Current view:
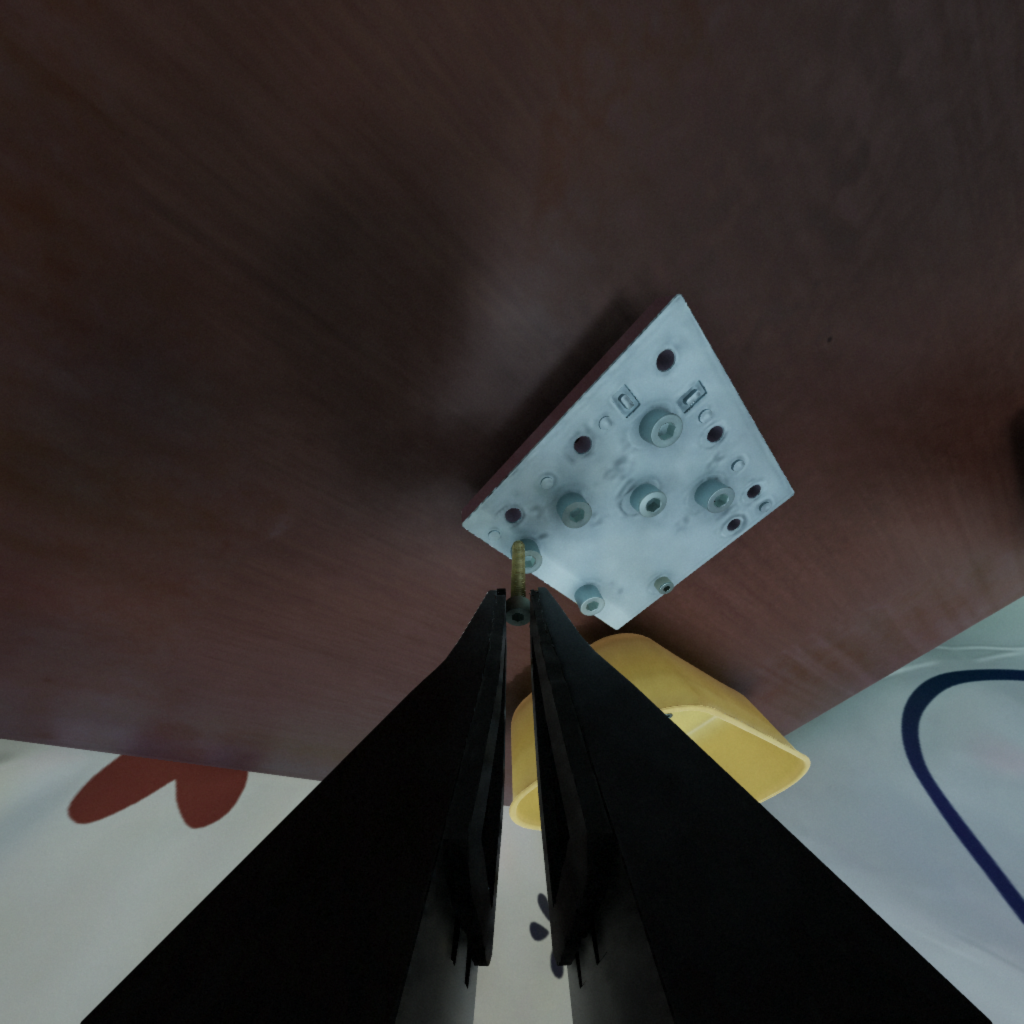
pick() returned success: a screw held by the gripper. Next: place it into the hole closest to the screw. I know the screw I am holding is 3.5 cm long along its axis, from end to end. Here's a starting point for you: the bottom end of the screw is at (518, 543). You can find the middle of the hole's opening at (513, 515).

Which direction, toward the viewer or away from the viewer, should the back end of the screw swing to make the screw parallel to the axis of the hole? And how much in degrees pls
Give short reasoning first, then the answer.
Leading end at (518, 543)
30 mm back along its center line: (518, 604)
If it were straight, that would be at (535, 598)
The difference has a component of 1.5 px away from the viewer
At about 2.29 px/mm, that's 1.5 / 2.29 = 0.7 mm
Its back end leans asin(0.7 / 30) = 1° that way, so its leading end points toward the viewer
Answer: toward, 1 degree
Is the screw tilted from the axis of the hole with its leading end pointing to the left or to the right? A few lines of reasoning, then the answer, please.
Leading end at (518, 543)
30 mm back along its center line: (518, 604)
If it were straight, that would be at (535, 598)
The difference has a component of 17.9 px to the left
At about 3.19 px/mm, that's 17.9 / 3.19 = 5.6 mm
Its back end leans asin(5.6 / 30) = 11° that way, so its leading end points to the right
Answer: right
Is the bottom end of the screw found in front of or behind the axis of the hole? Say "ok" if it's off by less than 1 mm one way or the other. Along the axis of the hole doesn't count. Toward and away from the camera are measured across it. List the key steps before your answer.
Leading end at (518, 543), hole at (513, 515)
Gap along the axis ≈ 10.4 mm
Pushed straight in, it lands at (514, 529)
Its miss has a component of 14.0 px away from the viewer
Scale that way ≈ 2.02 px/mm
Offset = 14.0 / 2.02 = 6.9 mm
Answer: behind
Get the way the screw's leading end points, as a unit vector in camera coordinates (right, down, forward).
[0.02, -0.55, 0.84]
